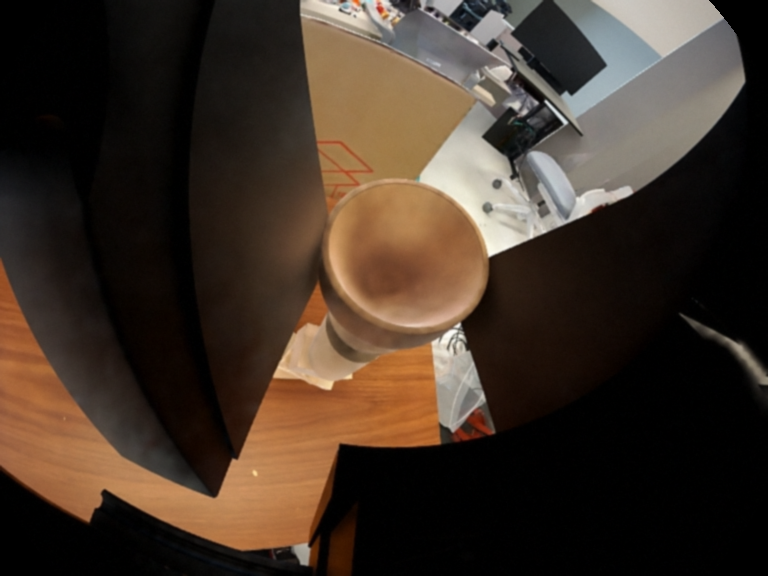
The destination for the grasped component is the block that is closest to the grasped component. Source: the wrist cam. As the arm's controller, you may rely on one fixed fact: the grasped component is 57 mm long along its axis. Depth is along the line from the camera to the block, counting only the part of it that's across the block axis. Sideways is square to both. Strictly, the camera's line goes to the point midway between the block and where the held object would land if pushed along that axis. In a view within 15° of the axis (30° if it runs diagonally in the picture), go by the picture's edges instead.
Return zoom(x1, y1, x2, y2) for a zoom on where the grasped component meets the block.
zoom(250, 200, 550, 500)
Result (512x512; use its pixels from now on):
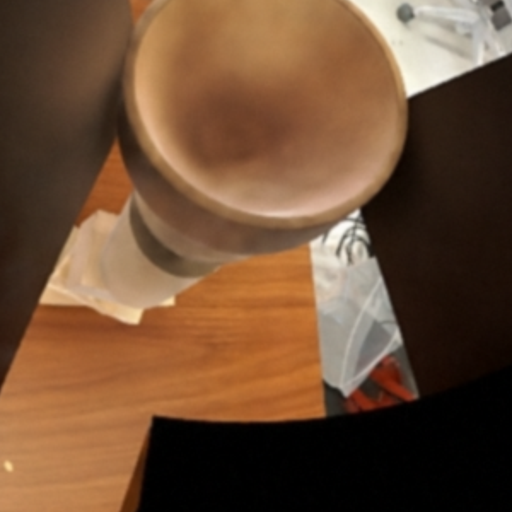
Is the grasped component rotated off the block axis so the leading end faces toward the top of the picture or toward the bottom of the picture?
down
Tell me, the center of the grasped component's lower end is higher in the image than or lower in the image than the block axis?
higher
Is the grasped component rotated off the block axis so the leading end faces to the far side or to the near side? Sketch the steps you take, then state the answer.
Leading end at (214, 184)
50 mm back along its center line: (263, 100)
If it were straight, that would be at (348, 111)
The difference has a component of 58.7 px to the near side
At about 4.07 px/mm, that's 58.7 / 4.07 = 14.4 mm
Its tail end leans asin(14.4 / 50) = 17° that way, so its leading end points to the far side
Final answer: far side
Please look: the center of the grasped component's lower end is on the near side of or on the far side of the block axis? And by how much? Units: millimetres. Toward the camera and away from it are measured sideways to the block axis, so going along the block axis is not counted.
7.5 mm to the far side
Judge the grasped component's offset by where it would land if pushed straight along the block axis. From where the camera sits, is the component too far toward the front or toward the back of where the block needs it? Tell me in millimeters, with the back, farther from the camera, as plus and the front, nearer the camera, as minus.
+7.5 mm
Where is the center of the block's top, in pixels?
(187, 218)
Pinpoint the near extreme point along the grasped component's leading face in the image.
(143, 223)
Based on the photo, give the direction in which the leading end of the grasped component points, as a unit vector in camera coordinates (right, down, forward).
[-0.19, 0.33, 0.92]
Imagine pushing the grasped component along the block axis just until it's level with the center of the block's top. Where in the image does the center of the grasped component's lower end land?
(201, 191)
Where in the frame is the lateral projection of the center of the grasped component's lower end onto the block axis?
(200, 212)
